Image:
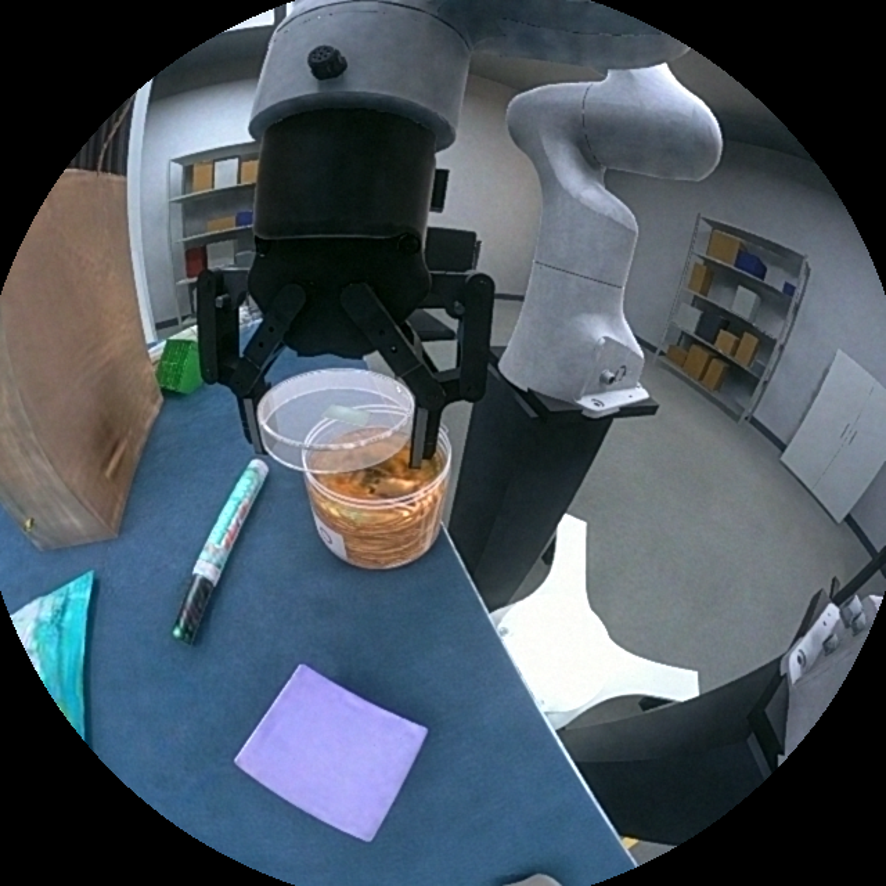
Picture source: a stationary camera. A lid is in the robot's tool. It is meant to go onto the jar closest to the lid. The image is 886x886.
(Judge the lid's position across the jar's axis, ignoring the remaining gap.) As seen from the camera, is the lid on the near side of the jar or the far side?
far

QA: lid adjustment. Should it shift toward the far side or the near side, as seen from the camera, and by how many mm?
Near side, 11.7 mm

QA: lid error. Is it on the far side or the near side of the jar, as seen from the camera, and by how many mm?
Far side, 11.7 mm

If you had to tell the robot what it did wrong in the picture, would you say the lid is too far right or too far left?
I'd say it's too far left.

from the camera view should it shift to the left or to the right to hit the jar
to the right

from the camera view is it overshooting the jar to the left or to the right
to the left

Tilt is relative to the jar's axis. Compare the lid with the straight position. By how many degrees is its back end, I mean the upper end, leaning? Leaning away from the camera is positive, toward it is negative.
+2°

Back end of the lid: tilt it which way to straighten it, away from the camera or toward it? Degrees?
Toward the camera, 2°

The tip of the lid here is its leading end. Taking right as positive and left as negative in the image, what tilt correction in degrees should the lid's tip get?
2°
